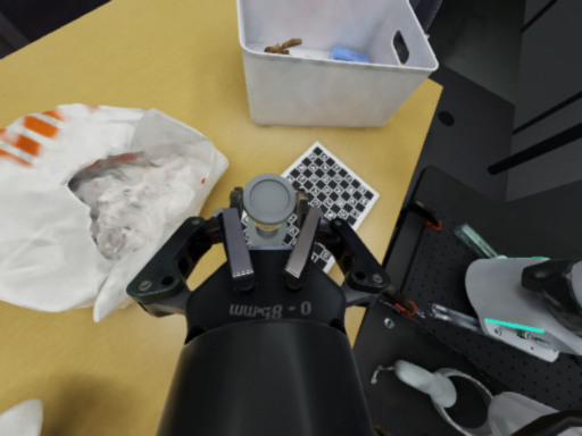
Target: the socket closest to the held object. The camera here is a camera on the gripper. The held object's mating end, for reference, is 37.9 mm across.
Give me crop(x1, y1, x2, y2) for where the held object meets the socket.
crop(210, 160, 330, 280)
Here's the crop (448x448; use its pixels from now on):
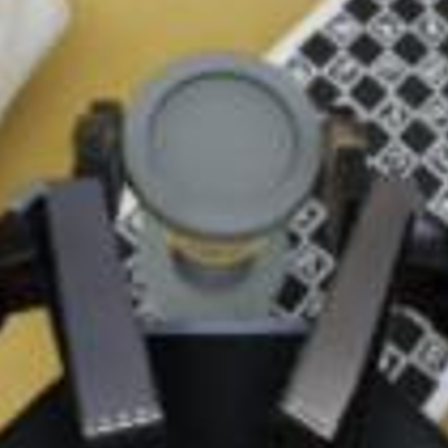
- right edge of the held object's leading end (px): (274, 211)
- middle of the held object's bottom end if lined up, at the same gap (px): (228, 171)
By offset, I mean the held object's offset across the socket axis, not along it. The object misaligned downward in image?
Yes
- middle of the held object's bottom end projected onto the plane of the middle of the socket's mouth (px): (206, 278)
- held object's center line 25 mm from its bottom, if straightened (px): (222, 182)
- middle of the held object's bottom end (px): (217, 209)
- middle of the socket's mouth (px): (213, 250)
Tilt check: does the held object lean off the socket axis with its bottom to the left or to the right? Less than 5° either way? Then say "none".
none
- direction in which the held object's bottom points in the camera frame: [-0.14, 0.30, 0.94]
